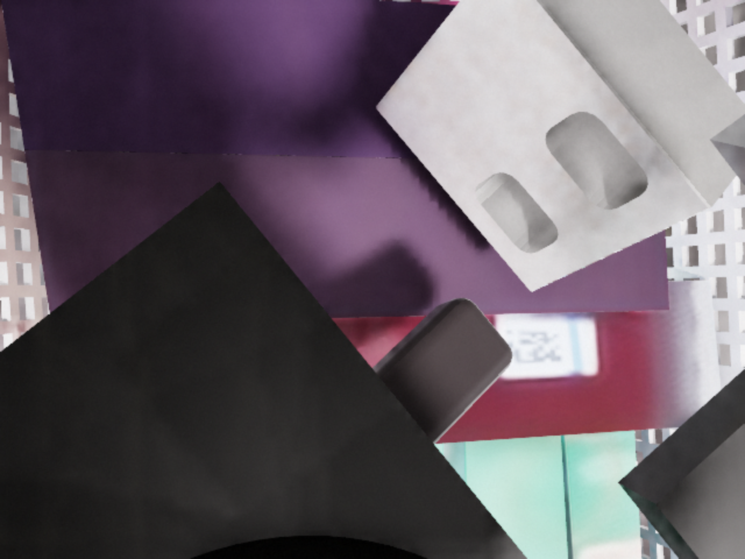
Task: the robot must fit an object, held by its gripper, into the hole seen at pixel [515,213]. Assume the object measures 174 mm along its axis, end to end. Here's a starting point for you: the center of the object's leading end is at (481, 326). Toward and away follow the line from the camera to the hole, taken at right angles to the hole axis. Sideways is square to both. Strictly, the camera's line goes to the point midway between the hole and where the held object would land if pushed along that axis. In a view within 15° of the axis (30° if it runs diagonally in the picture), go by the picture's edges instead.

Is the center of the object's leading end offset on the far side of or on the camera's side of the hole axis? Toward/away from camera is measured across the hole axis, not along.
far side
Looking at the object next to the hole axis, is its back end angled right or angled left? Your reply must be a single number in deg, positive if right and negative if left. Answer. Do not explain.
-2
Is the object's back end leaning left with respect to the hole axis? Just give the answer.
yes
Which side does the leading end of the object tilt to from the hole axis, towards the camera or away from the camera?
towards
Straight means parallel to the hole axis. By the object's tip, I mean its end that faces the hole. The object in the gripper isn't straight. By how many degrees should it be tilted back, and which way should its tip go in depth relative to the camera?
2°, tip away from the camera
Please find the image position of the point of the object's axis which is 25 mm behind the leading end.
(422, 385)
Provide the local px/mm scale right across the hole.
3.7
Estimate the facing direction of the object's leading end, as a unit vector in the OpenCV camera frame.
[0.68, -0.57, 0.46]
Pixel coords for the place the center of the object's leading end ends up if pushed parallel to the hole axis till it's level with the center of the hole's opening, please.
(527, 277)
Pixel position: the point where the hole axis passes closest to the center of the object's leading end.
(465, 261)
